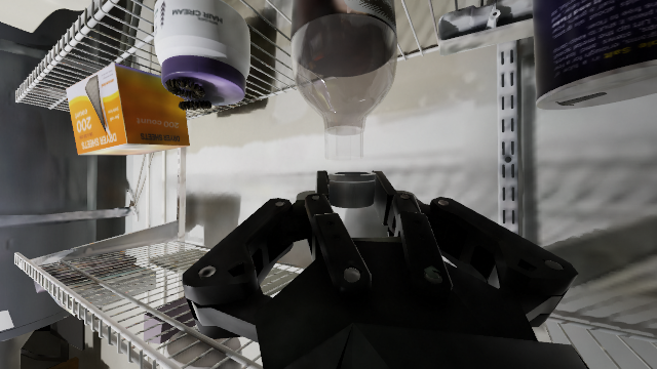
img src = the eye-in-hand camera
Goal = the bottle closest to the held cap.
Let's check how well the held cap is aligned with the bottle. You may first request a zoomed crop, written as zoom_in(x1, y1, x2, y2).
zoom_in(300, 110, 410, 220)
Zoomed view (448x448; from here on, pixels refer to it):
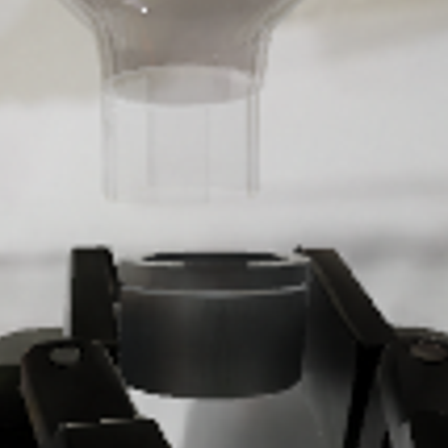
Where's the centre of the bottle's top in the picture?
(180, 197)
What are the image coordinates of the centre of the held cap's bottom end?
(213, 257)
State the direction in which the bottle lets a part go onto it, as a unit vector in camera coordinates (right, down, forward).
[0.00, -1.00, 0.02]
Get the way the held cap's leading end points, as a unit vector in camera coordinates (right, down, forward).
[-0.01, -0.99, -0.12]
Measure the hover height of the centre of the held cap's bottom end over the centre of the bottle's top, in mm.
9.9 mm
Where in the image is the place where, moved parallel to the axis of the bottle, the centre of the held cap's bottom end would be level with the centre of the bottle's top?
(213, 197)
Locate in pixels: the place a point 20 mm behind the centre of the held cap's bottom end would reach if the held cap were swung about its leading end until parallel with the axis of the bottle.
(213, 380)
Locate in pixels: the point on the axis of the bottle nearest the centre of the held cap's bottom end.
(180, 257)
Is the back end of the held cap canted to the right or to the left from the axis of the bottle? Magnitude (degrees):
0.0°
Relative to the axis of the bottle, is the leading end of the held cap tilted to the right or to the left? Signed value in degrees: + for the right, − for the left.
0.0
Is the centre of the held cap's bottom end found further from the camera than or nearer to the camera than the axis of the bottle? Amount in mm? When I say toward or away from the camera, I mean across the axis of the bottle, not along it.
Hard to tell from this view: somewhere between 18.0 mm nearer and 4.0 mm further. I'd look again from closer, or from another side.
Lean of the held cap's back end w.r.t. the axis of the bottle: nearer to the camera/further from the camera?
Further
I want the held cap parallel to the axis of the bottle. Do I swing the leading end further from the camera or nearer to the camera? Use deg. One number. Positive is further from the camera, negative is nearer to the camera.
8.2
